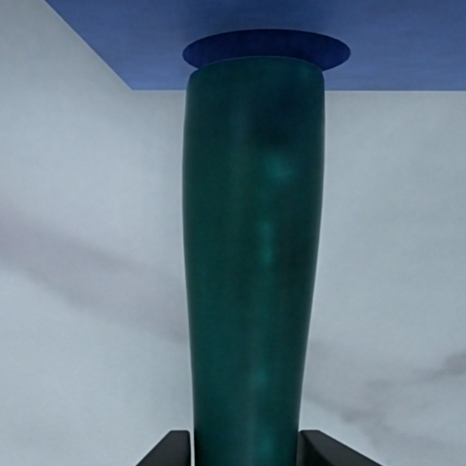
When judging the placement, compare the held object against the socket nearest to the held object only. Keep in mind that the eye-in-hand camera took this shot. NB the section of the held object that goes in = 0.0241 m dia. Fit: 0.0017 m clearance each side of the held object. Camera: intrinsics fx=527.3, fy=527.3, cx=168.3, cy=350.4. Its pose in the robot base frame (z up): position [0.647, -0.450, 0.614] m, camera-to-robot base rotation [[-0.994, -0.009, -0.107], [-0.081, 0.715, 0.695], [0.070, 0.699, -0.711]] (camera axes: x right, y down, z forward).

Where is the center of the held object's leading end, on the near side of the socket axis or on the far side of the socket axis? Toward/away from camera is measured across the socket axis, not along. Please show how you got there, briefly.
Leading end at (254, 71), socket at (264, 57)
Gap along the axis ≈ 2.8 mm
Pushed straight in, it lands at (255, 52)
Its miss has a component of 4.4 px to the near side
Scale that way ≈ 1.8 px/mm
Offset = 4.4 / 1.8 = 2.4 mm
So: Near side
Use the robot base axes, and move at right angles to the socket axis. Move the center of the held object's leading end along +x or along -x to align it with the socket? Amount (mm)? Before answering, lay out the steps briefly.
Move right ≈ 1.5 mm, along [-0.97, -0.12, 0.21]
Move to the far side ≈ 2.5 mm, along [-0.24, 0.48, -0.84]
x: 1.5 × -0.97 + 2.5 × -0.24 = -2.1 mm
So: 2.1 mm -x
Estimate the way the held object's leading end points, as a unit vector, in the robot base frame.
[0.05, -0.86, -0.50]
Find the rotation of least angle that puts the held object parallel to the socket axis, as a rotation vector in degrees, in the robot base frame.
[0, 2, -3]
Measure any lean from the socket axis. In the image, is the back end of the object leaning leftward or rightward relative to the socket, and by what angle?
Rightward, 3°
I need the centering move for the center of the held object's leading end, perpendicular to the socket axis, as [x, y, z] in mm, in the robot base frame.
[-2.1, 1.0, -1.7]
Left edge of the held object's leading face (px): (187, 75)
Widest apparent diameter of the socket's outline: 169 px
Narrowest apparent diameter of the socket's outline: 49 px
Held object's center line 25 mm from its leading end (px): (251, 228)
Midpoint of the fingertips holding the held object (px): (233, 454)
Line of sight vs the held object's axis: 77 degrees
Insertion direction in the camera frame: [0.04, -0.97, -0.25]
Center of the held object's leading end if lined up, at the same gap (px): (263, 75)
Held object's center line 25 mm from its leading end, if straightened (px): (243, 228)
